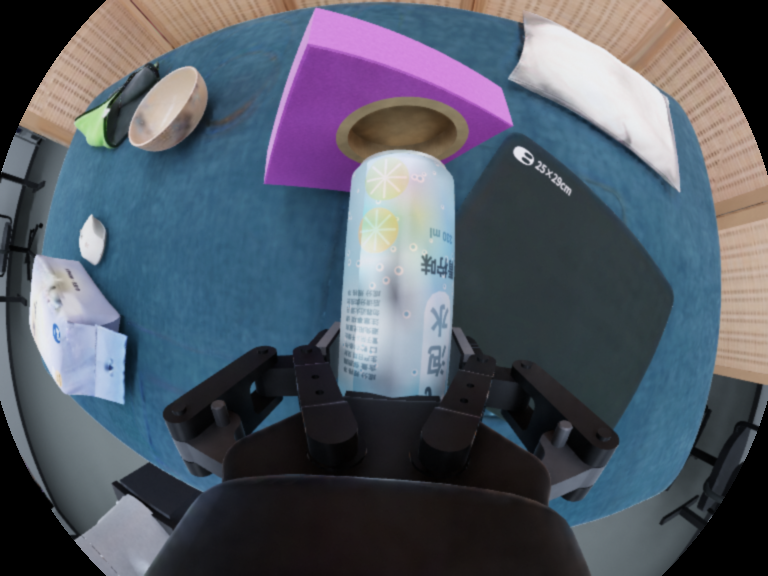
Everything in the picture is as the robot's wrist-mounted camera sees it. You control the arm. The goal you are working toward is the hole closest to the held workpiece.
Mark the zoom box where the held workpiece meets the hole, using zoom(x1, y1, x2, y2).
zoom(210, 30, 620, 440)
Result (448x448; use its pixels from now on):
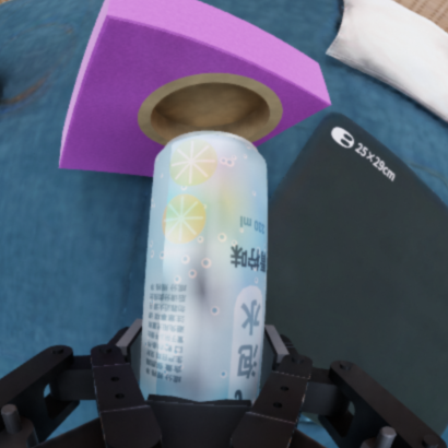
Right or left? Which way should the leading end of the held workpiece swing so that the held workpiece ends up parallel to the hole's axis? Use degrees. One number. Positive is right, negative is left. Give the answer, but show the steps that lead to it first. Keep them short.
Leading end at (210, 155)
50 mm back along its center line: (206, 251)
If it were straight, that would be at (217, 251)
The difference has a component of 11.0 px left
At about 2.14 px/mm, that's 11.0 / 2.14 = 5.1 mm
Its rear end leans asin(5.1 / 50) = 6° that way, so its leading end points right
Answer: -6
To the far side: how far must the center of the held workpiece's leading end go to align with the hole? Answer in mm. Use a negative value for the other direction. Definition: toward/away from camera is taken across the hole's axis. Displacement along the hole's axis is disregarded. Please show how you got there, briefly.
Leading end at (210, 155), hole at (210, 119)
Gap along the axis ≈ 19.0 mm
Pushed straight in, it lands at (208, 124)
Its miss has a component of 4.5 px to the far side
Scale that way ≈ 0.99 px/mm
Offset = 4.5 / 0.99 = 4.5 mm
Answer: -4.5
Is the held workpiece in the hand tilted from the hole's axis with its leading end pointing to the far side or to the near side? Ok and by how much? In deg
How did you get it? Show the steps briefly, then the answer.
If it were straight, the held workpiece would be seen about 64° from end-on
It's seen about 62° from end-on
Its rear end leans 64 - 62 = 2° to the near side, so its leading end points to the far side
Answer: far side, 2°
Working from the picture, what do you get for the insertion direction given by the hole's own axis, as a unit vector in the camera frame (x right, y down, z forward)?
[-0.04, -1.00, 0.04]
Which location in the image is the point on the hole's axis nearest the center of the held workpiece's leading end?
(213, 150)
